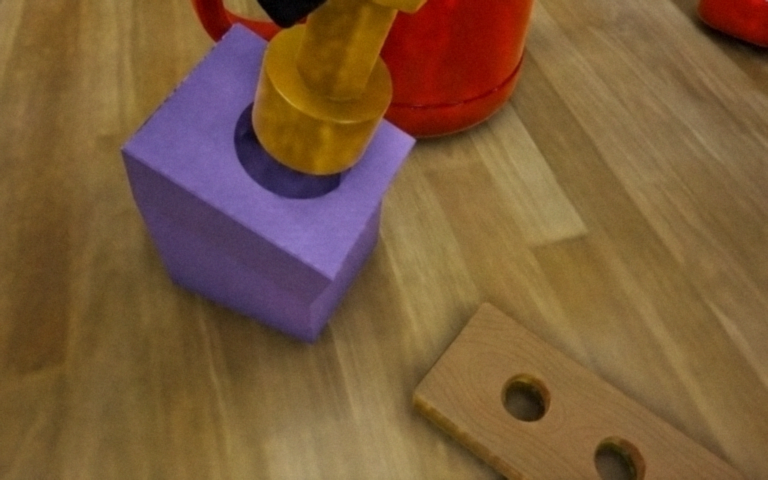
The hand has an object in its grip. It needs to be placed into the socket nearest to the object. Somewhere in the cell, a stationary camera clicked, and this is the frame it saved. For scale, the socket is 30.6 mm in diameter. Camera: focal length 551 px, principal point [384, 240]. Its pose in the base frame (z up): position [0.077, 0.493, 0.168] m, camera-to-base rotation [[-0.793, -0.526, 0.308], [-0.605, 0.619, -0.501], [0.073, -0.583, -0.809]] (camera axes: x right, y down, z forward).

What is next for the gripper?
Swing the object's rear end 9 degrees closer to the camera, pivoting on its leading end. Move the object 2.1 mm left and 2.3 mm closer to the camera. Then guide it straight in.
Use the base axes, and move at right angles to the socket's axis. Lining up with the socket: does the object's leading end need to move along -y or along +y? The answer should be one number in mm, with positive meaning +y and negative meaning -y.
3.0
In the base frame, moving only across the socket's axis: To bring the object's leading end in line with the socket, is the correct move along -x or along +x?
+x
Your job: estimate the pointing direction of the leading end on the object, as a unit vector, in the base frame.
[0.28, 0.07, -0.96]
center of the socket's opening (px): [296, 143]
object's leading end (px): [311, 127]
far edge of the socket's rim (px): [313, 96]
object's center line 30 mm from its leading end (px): [343, 34]
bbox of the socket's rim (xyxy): [234, 91, 354, 199]
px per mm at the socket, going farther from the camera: 3.4
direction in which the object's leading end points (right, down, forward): [-0.33, 0.45, 0.83]
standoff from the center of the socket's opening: 6.4 mm
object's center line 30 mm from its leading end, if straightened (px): [339, 52]
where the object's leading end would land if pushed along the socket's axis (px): [306, 139]
